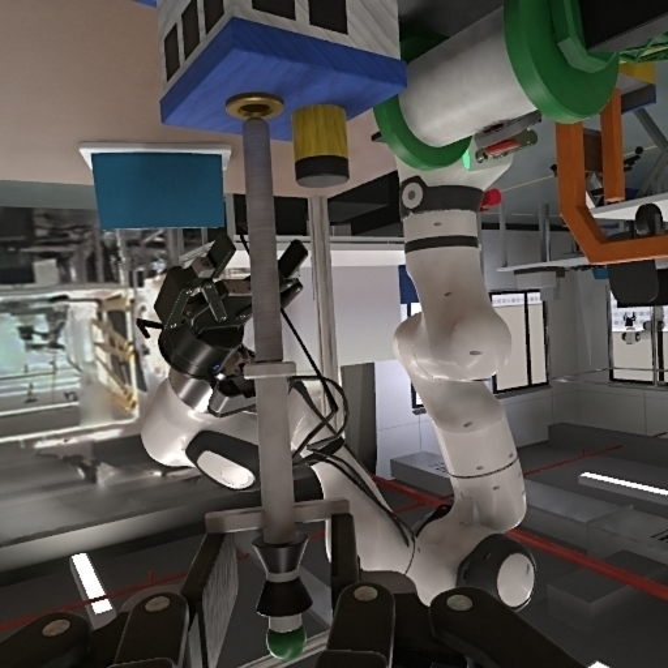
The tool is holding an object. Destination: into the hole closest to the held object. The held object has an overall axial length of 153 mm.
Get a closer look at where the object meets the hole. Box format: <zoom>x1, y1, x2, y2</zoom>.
<zoom>180, 50, 330, 200</zoom>
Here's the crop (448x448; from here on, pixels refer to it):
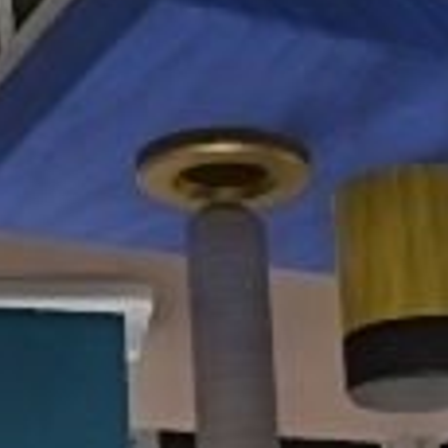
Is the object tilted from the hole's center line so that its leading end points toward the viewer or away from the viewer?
Away
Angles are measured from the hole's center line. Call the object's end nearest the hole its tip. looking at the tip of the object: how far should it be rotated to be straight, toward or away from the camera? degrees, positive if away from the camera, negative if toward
-7°
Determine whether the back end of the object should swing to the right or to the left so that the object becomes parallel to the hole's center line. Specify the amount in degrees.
1 degree right
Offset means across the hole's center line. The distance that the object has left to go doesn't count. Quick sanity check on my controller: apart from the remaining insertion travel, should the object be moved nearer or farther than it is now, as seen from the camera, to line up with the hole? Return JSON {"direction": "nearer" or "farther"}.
{"direction": "nearer"}
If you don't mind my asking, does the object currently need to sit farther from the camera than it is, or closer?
closer
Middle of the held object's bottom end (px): [224, 210]
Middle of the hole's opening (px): [224, 182]
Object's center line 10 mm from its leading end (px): [230, 308]
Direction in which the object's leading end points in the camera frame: [-0.07, -0.99, 0.08]
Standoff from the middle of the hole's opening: 1.9 mm
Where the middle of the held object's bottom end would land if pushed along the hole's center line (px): [223, 191]
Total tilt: 7 degrees
